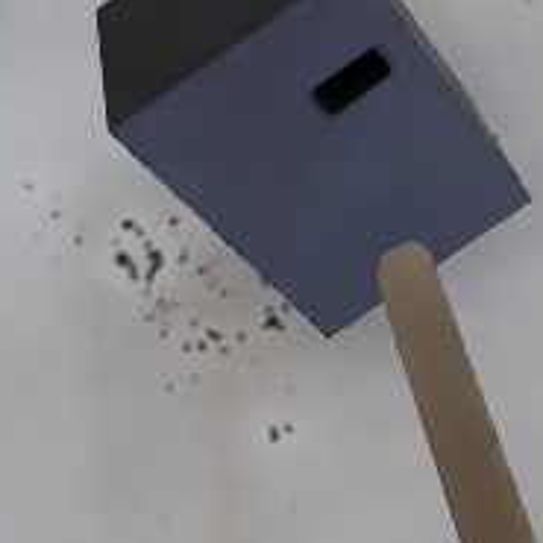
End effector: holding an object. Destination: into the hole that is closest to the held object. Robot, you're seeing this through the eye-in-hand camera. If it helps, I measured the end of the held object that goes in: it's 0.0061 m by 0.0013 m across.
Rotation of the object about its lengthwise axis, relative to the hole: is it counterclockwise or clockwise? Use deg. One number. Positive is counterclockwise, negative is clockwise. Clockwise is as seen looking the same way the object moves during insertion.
0

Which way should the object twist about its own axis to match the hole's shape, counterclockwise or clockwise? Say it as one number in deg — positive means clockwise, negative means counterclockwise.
0

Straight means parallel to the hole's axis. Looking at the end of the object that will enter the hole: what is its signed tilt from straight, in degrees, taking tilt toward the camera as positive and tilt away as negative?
10°

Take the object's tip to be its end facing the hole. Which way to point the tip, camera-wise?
Away from the camera.
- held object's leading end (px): (397, 250)
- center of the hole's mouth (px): (352, 82)
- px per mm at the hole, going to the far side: 7.4
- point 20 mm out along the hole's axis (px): (393, 171)
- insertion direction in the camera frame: [-0.34, -0.57, 0.75]
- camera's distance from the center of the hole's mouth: 13.5 cm
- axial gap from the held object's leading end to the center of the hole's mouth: 32.7 mm
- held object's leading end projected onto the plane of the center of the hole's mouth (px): (329, 89)
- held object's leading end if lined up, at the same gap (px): (425, 241)
